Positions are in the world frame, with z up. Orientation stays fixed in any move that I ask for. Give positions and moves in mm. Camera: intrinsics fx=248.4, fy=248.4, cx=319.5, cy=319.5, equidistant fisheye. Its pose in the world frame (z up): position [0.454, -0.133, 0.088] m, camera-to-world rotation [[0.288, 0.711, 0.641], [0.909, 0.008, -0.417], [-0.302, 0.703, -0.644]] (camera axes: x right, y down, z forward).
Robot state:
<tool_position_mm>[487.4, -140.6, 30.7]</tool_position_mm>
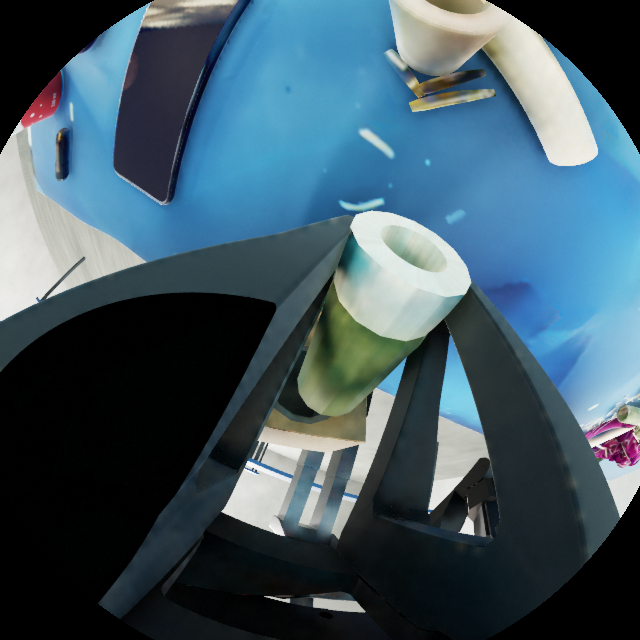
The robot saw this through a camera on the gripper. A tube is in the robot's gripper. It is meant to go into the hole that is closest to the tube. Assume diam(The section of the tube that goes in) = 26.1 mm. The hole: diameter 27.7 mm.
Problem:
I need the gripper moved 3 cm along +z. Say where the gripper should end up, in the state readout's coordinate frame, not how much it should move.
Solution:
[487.4, -140.6, 60.7]
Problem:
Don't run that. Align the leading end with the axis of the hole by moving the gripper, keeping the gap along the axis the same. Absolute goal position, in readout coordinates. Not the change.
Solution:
[481.8, -147.6, 33.3]
